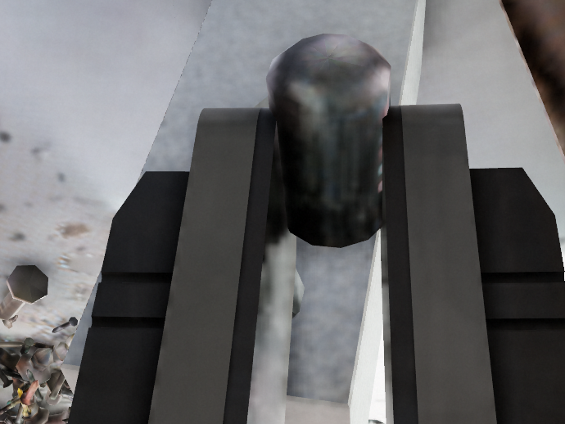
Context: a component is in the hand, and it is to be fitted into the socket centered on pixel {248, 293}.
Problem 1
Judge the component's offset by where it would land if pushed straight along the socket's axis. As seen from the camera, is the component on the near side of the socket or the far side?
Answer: near
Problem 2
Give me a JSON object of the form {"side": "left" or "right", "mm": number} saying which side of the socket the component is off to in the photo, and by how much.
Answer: {"side": "right", "mm": 10}
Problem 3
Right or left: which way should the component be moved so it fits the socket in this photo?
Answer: left
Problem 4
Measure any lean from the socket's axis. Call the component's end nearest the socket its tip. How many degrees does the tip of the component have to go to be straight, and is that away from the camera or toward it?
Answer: 4°, away from the camera
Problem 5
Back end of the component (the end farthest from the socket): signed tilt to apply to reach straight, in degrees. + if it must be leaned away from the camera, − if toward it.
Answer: -4°
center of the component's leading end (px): [335, 208]
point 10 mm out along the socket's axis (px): [239, 236]
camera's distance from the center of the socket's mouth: 9.9 cm
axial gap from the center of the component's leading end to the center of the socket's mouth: 17 mm
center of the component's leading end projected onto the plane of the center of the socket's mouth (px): [338, 310]
